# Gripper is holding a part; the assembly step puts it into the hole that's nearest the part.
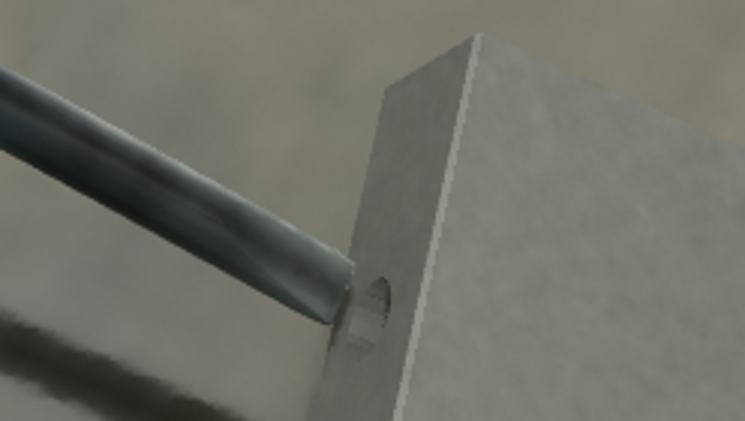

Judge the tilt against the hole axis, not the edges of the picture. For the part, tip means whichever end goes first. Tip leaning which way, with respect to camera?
Toward the camera.
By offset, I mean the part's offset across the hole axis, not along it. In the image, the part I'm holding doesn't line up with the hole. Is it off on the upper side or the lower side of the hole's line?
upper
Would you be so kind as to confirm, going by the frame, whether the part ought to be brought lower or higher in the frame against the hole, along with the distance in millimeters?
Lower, 0.9 mm
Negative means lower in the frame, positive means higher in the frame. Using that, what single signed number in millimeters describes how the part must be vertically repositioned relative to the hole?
-0.9 mm
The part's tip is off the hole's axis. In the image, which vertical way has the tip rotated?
Down
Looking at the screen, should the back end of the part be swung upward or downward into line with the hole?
downward
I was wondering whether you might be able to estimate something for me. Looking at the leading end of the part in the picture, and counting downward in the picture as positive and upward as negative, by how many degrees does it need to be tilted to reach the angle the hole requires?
-6.8°
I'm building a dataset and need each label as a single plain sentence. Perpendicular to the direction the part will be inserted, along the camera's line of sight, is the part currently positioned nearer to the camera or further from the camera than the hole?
It is positioned nearer to the camera.
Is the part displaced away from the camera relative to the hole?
No
